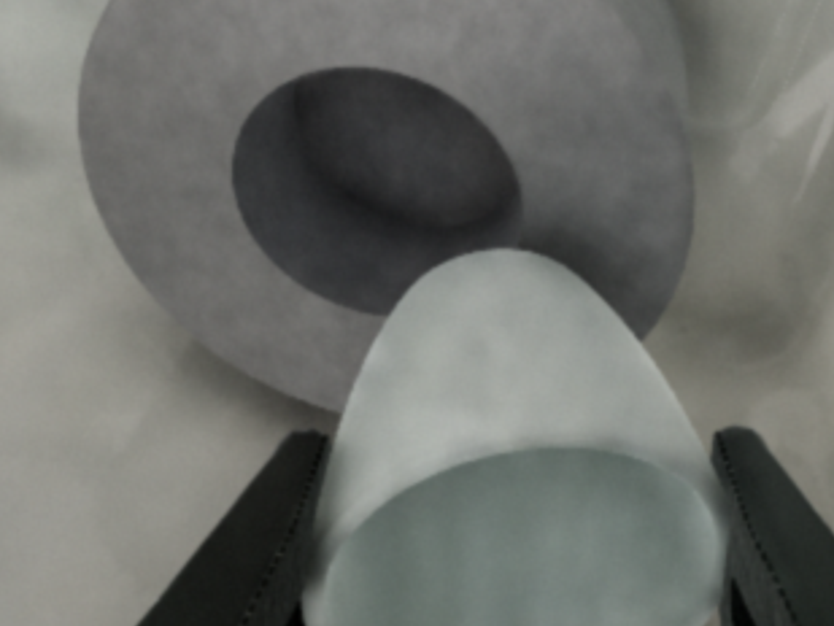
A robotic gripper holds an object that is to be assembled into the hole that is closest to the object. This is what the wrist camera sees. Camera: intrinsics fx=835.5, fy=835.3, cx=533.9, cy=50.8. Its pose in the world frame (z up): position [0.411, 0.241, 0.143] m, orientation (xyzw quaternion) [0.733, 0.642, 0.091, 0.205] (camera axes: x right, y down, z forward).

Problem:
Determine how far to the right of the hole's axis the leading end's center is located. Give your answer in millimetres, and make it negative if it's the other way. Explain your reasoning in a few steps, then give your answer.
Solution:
Leading end at (493, 324), hole at (375, 201)
Gap along the axis ≈ 4.9 mm
Pushed straight in, it lands at (499, 300)
Its miss has a component of 150.5 px to the right
Scale that way ≈ 6.99 px/mm
Offset = 150.5 / 6.99 = 21.5 mm
=> 21.5
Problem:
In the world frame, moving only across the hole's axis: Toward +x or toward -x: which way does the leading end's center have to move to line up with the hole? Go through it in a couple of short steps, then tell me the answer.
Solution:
Move to the right ≈ -21.5 mm, along [0.47, 0.88, 0.00]
Move away from the viewer ≈ -9.5 mm, along [0.88, -0.47, 0.00]
x: -21.5 × 0.47 + -9.5 × 0.88 = -18.5 mm
=> -x
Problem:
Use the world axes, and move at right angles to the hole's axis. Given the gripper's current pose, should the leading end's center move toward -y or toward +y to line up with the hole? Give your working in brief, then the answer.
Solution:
Move to the right ≈ -21.5 mm, along [0.47, 0.88, 0.00]
Move away from the viewer ≈ -9.5 mm, along [0.88, -0.47, 0.00]
y: -21.5 × 0.88 + -9.5 × -0.47 = -14.5 mm
=> -y
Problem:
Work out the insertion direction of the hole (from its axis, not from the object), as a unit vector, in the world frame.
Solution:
[0.00, 0.00, -1.00]
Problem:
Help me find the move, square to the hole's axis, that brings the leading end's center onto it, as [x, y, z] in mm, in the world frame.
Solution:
[-18.5, -14.5, 0.0]
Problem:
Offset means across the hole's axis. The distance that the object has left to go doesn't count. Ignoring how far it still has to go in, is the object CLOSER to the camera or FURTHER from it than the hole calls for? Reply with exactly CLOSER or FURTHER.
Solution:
FURTHER
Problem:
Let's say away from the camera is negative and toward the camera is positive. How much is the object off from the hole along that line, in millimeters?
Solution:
-9.5 mm
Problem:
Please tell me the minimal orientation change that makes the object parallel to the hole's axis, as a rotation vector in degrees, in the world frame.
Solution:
[15, -3, 0]
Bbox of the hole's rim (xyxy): [231, 67, 521, 317]
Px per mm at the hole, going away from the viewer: 5.7
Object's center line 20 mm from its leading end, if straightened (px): (464, 444)
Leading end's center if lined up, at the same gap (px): (364, 222)
